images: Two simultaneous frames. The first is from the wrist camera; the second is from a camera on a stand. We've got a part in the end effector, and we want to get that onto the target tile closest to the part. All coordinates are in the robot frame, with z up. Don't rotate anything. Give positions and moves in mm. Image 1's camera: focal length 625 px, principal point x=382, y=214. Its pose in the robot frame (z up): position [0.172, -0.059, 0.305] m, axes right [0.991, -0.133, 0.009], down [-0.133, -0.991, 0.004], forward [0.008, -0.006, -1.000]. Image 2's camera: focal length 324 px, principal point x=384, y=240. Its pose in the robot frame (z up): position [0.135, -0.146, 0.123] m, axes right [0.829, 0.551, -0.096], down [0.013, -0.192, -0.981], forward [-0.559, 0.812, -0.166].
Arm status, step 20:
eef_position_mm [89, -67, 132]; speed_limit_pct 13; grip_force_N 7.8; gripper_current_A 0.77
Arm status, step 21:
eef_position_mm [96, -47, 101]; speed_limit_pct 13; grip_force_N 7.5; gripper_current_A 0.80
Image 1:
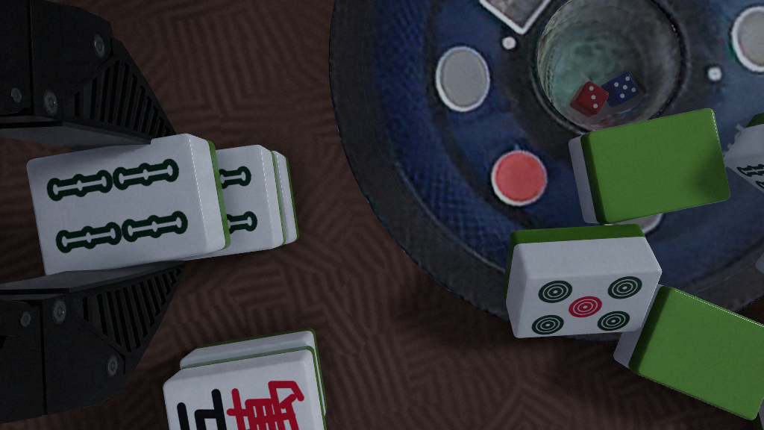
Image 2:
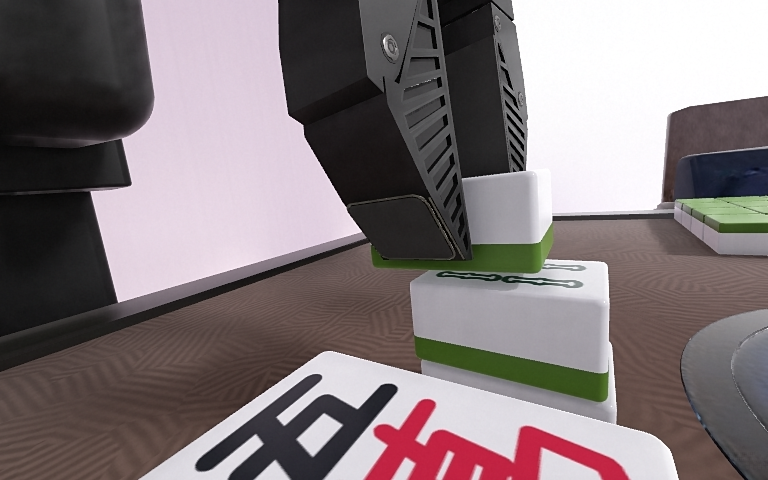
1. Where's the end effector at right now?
[96, -47, 101]
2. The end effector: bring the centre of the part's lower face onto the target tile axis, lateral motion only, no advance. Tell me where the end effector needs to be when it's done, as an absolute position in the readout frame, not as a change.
[110, -49, 101]
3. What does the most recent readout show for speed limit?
13%
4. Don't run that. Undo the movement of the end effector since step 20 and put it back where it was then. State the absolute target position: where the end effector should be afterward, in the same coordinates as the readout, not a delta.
[89, -67, 132]
